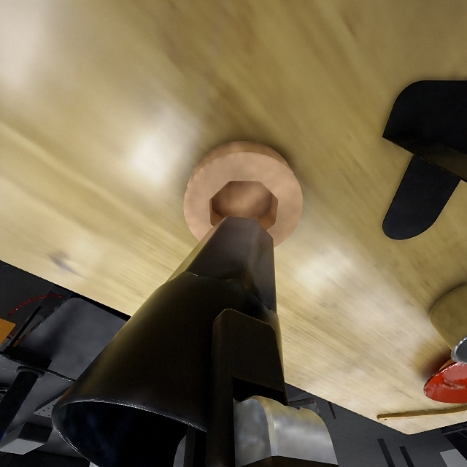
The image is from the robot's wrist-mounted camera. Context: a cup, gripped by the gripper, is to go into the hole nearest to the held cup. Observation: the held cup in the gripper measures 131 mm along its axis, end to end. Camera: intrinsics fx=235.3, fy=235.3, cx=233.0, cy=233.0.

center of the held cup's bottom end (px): (240, 244)
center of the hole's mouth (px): (243, 212)
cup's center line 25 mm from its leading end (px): (233, 264)
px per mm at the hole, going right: 1.2
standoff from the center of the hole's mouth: 23 mm
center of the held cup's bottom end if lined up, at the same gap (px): (245, 228)
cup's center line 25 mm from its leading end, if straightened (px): (241, 267)
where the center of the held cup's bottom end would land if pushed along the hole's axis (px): (238, 227)
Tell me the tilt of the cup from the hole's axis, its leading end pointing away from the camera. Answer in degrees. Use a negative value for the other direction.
8
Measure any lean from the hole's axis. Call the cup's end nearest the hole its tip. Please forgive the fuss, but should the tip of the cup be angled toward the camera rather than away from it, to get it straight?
Yes
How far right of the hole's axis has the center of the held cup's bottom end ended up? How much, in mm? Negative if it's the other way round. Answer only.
-5
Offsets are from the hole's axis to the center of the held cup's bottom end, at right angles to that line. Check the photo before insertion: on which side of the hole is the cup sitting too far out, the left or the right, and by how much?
The left, 5 mm
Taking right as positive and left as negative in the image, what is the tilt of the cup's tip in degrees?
13°
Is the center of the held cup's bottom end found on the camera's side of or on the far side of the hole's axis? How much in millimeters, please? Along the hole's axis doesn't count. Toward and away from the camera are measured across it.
15 mm to the far side
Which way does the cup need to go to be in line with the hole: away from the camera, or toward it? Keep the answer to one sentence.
It needs to go toward the camera.
